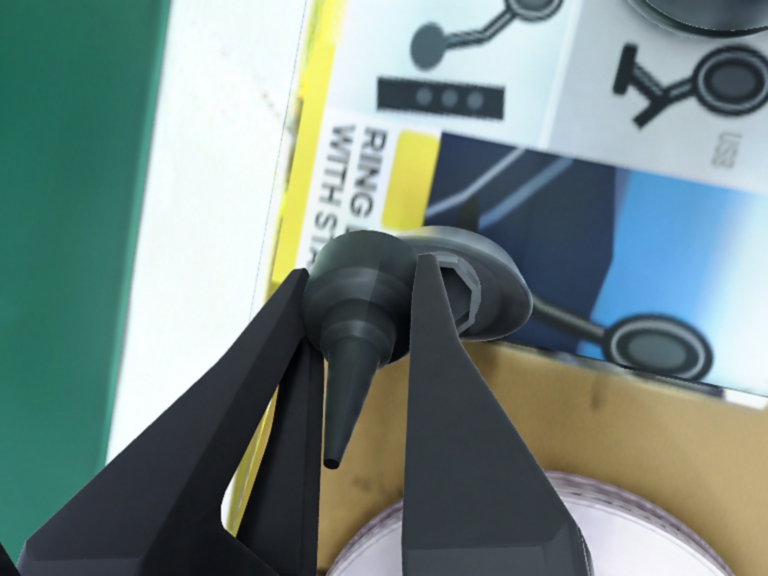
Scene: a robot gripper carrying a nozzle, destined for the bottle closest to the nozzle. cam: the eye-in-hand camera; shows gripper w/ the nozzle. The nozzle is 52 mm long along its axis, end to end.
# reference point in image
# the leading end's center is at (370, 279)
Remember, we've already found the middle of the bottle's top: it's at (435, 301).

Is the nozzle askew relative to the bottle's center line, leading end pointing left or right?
Left
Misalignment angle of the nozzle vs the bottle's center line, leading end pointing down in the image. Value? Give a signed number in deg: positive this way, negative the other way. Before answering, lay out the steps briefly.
Leading end at (370, 279)
50 mm back along its center line: (333, 454)
If it were straight, that would be at (311, 320)
The difference has a component of 143.8 px down in the image
At about 6.29 px/mm, that's 143.8 / 6.29 = 22.9 mm
Its tail end leans asin(22.9 / 50) = 27° that way, so its leading end points up in the image
Final answer: -27
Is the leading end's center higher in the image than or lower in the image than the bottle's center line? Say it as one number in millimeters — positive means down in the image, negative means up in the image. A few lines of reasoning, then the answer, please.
Leading end at (370, 279), bottle at (435, 301)
Gap along the axis ≈ 11.3 mm
Pushed straight on, it lands at (378, 274)
Its miss has a component of 25.8 px up in the image
Scale that way ≈ 4.13 px/mm
Offset = 25.8 / 4.13 = 6.2 mm
Final answer: -6.2
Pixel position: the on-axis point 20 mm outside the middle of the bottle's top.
(428, 315)
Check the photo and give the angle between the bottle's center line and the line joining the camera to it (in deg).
10
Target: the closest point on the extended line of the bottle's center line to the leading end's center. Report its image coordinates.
(431, 309)
